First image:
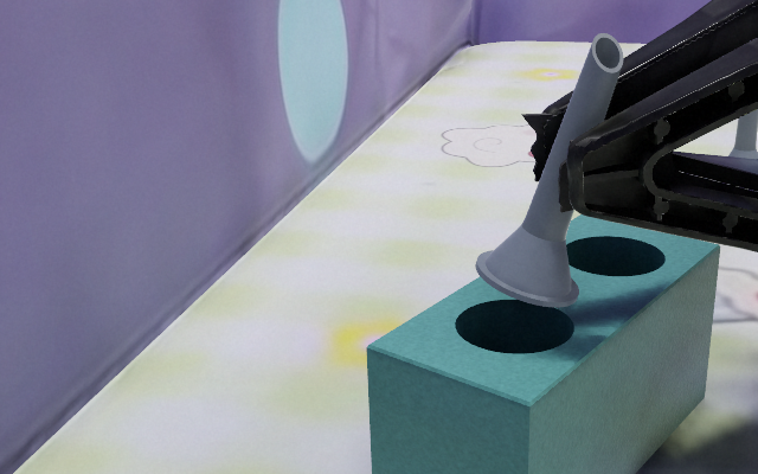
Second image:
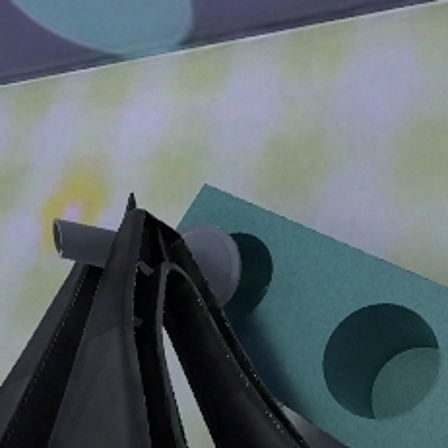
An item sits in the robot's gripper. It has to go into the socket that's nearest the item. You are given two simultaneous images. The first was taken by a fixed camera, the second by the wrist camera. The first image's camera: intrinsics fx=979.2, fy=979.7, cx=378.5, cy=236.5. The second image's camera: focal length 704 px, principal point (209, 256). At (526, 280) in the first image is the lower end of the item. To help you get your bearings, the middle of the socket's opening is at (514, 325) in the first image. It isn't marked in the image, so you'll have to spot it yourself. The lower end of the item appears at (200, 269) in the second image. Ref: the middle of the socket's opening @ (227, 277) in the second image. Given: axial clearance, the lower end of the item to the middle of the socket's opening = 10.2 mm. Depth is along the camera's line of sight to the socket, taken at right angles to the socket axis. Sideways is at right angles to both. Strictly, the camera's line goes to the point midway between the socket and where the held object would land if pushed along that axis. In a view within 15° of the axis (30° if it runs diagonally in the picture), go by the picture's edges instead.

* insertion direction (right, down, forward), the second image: [0.52, 0.40, 0.76]
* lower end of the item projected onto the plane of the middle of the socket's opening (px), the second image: (223, 286)

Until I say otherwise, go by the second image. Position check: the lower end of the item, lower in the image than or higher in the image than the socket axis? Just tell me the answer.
lower

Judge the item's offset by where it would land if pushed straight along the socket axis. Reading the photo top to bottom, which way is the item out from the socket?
Toward the bottom
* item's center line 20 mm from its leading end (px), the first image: (560, 185)
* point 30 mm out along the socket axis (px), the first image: (517, 181)

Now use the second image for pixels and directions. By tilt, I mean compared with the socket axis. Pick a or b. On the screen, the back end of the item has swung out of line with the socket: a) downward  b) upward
a

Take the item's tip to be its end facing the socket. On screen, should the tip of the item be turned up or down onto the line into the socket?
down

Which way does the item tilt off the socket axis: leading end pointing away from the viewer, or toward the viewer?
away

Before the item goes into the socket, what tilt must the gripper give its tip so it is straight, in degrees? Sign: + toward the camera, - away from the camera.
+11°
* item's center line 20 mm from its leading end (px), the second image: (147, 257)
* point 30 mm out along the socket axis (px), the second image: (153, 220)
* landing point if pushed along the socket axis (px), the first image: (525, 327)
